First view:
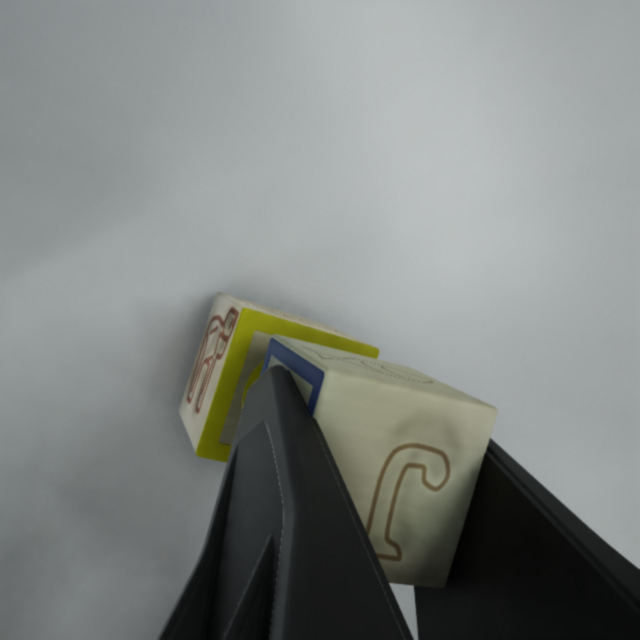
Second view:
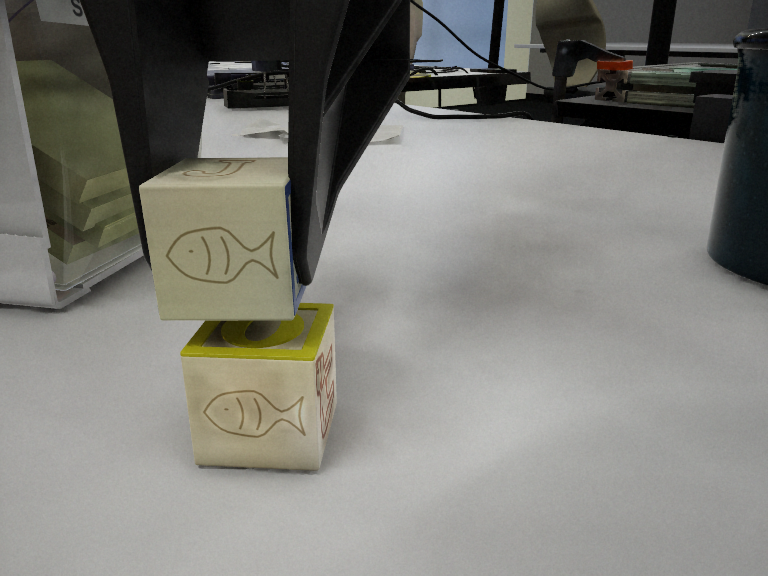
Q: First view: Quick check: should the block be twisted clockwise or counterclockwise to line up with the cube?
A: clockwise
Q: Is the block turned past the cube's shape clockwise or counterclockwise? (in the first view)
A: counterclockwise
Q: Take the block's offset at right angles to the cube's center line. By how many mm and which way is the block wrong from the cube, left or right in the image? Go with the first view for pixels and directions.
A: 4.0 mm right
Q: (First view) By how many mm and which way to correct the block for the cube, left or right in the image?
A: 4.0 mm left
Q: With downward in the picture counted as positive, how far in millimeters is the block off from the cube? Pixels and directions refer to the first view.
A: +3.2 mm
